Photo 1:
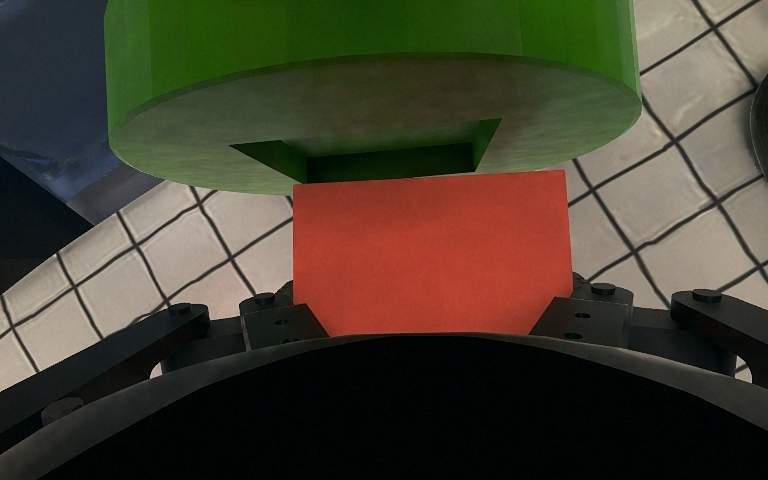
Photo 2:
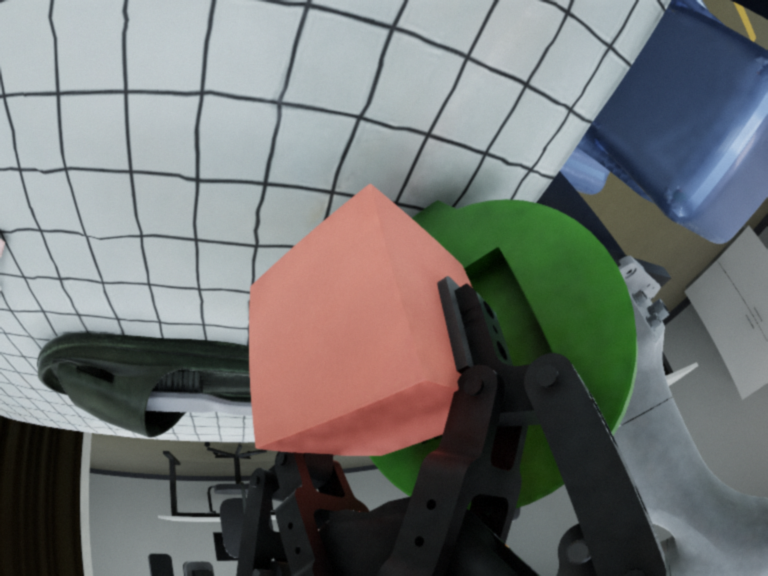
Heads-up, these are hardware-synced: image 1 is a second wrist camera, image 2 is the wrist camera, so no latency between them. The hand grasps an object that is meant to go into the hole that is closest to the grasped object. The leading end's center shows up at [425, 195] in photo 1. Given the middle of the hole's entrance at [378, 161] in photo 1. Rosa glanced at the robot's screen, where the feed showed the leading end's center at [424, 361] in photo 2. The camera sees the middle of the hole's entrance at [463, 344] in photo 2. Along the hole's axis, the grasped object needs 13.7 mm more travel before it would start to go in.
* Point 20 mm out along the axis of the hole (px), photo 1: [381, 219]
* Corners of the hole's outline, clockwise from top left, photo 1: [227, 145], [502, 117], [475, 172], [306, 186]
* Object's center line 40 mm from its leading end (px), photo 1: [430, 317]
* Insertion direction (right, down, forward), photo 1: [-0.07, -1.00, 0.04]
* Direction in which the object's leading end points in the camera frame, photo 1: [-0.04, -1.00, 0.04]
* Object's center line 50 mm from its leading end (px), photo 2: [347, 333]
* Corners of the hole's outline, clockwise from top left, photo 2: [389, 316], [499, 245], [565, 381], [422, 444]
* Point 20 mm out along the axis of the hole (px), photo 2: [441, 334]
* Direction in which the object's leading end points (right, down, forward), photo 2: [0.62, 0.35, 0.70]
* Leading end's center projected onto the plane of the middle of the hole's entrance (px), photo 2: [440, 366]
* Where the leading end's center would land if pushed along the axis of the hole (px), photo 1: [422, 154]

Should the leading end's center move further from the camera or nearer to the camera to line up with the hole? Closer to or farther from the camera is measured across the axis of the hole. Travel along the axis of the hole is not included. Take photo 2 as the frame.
Nearer

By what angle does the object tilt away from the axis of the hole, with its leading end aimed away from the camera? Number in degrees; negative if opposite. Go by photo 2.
1

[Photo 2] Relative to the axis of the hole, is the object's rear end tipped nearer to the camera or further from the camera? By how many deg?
Nearer, 1°

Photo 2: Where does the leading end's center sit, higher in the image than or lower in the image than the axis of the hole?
Lower

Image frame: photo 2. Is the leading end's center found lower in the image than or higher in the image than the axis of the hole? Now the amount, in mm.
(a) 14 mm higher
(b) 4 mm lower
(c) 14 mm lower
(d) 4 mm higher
c

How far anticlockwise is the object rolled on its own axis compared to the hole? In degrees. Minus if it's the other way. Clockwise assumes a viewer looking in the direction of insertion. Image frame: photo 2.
-1

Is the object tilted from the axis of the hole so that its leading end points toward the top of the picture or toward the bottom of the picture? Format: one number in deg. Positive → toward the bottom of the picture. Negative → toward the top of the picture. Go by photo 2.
1

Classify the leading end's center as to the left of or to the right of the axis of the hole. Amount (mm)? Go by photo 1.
Right, 15 mm

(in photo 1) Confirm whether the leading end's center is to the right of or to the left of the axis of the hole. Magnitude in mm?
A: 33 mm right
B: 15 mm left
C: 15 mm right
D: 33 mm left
C

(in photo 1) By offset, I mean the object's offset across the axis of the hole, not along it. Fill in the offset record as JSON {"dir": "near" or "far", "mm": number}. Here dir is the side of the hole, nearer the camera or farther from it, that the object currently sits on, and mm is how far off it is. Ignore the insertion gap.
{"dir": "near", "mm": 5}

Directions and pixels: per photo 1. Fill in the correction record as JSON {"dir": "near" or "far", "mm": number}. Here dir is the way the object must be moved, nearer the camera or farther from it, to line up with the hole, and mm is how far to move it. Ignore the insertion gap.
{"dir": "far", "mm": 5}
